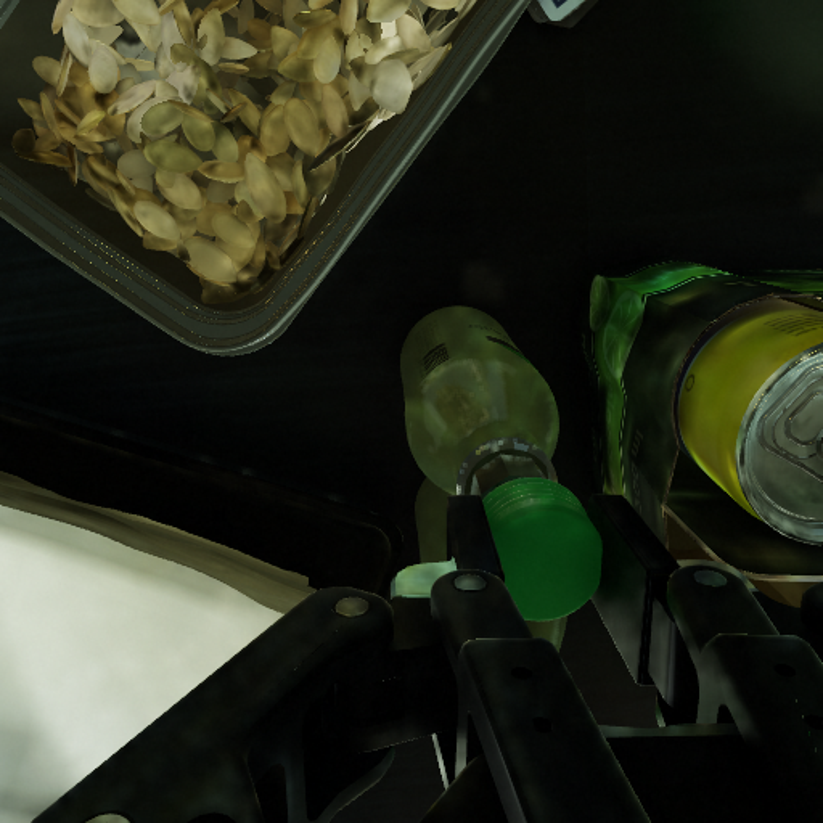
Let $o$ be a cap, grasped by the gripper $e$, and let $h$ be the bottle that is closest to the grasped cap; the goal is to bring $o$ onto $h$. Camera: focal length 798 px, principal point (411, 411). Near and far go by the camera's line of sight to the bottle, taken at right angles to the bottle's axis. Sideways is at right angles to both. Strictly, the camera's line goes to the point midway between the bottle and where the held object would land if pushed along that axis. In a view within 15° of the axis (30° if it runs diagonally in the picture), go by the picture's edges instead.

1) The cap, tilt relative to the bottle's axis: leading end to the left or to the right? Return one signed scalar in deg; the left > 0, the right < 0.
1
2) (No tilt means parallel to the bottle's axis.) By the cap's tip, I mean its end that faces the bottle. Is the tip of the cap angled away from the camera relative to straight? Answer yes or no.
yes
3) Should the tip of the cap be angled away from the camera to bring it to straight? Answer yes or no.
no
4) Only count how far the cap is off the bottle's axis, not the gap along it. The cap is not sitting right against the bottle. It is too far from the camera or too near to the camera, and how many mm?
Too near to the camera, by 1.7 mm.
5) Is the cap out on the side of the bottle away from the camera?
No
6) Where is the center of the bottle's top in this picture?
(518, 515)
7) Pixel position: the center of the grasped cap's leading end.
(527, 530)
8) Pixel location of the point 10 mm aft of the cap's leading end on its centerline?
(535, 549)
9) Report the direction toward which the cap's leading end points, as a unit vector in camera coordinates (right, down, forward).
[-0.04, -0.24, 0.97]
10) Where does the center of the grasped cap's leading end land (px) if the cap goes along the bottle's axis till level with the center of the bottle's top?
(517, 508)
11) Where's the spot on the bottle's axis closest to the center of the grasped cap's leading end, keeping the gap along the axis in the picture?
(527, 537)
